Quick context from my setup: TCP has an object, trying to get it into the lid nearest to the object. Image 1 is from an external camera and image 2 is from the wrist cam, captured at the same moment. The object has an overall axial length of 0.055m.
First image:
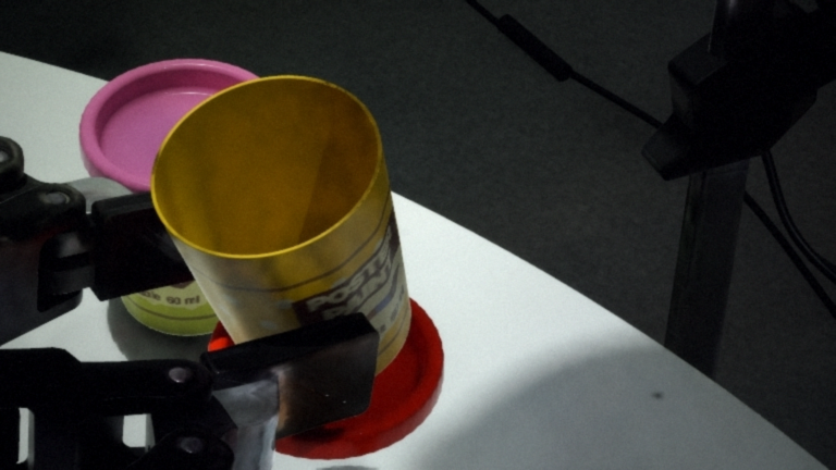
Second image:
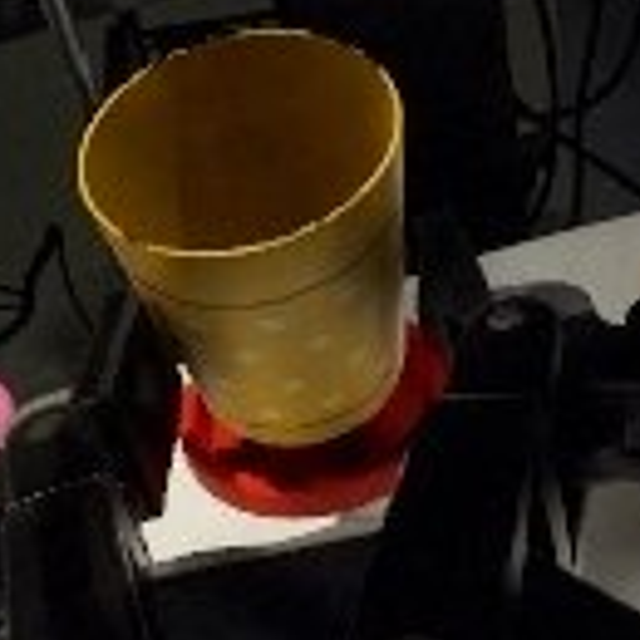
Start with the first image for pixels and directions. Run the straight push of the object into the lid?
No. Swing the object's top 12° right and 9° farther from the camera, pivoting on its leading end. Then guide it straight in.
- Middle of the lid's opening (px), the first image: (325, 351)
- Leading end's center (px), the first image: (327, 327)
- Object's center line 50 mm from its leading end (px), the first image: (272, 181)
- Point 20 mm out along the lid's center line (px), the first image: (325, 285)
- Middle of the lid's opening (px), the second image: (310, 389)
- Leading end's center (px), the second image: (300, 360)
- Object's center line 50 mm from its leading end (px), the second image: (245, 159)
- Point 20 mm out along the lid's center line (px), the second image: (287, 303)
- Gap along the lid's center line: 6.6 mm
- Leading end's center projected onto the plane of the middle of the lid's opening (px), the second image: (308, 388)
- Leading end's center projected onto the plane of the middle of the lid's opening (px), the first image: (327, 349)
